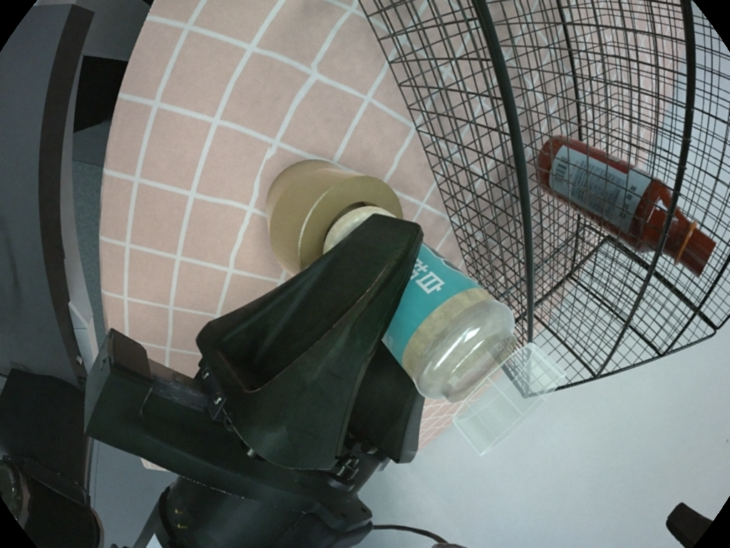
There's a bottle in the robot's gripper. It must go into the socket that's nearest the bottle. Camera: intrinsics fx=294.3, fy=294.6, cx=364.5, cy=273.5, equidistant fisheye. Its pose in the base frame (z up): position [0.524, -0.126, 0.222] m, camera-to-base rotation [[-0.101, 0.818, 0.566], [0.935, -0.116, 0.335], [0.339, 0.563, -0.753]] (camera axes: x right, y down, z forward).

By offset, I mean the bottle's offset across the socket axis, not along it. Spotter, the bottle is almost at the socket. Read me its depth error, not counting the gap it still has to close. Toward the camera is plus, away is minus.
+9.2 mm

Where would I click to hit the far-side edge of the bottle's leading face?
(386, 256)

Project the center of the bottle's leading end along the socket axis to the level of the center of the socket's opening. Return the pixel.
(346, 236)

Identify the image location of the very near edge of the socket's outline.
(327, 228)

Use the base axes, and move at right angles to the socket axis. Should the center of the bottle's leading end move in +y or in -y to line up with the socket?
+y

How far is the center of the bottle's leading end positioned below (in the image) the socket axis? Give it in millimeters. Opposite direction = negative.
-0.2

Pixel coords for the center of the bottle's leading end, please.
(360, 243)

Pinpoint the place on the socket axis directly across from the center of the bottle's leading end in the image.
(372, 249)

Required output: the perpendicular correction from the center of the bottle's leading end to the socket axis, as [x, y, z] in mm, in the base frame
[5.2, 7.4, -1.8]

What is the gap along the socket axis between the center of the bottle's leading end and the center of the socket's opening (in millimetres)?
10.9

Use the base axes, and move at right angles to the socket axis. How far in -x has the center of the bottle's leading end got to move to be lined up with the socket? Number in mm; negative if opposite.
-5.2

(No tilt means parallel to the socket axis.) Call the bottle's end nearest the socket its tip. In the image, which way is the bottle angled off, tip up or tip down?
Tip up

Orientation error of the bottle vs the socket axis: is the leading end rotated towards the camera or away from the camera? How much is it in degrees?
5° away

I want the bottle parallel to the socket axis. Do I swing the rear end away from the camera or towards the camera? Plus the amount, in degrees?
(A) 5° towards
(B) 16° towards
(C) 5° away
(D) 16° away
C

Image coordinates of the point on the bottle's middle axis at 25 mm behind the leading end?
(389, 272)

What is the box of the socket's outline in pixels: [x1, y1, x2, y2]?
[322, 201, 388, 281]

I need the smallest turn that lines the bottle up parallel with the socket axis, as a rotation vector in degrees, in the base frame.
[-11, -8, 1]

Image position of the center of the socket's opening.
(358, 242)

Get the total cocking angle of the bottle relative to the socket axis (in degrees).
14
